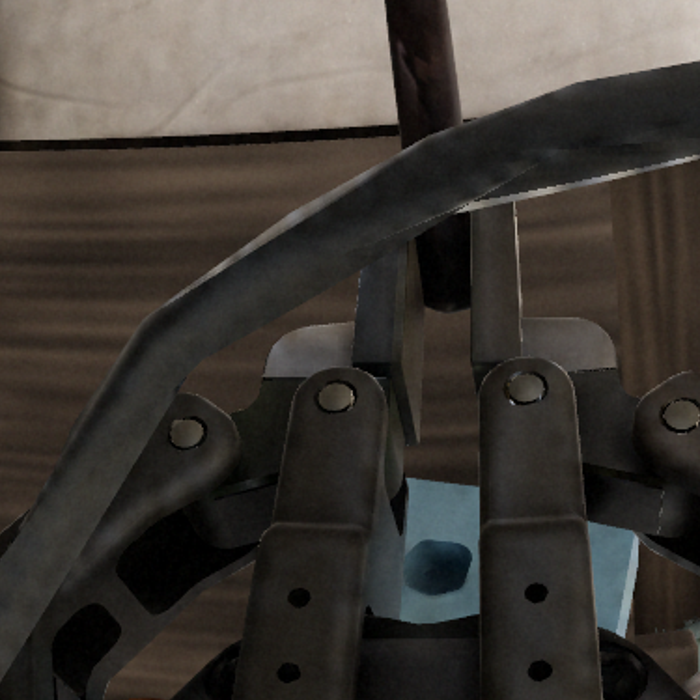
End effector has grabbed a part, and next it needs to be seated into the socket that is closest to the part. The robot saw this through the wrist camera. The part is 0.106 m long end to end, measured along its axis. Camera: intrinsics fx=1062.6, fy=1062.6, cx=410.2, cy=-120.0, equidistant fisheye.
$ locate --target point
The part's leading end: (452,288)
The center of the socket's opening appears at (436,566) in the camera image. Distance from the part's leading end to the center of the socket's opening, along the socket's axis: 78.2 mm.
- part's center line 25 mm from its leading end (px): (438,179)
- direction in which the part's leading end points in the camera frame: [0.11, 0.89, 0.44]
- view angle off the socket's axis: 37°
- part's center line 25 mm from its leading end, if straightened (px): (437,162)
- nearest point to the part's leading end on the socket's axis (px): (390,289)
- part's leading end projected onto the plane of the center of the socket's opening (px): (486,566)
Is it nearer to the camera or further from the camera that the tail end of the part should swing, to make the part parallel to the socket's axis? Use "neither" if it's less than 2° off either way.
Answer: further
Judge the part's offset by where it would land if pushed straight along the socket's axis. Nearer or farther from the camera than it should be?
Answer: nearer
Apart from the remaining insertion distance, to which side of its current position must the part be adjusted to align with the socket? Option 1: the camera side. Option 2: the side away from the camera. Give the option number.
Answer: 2
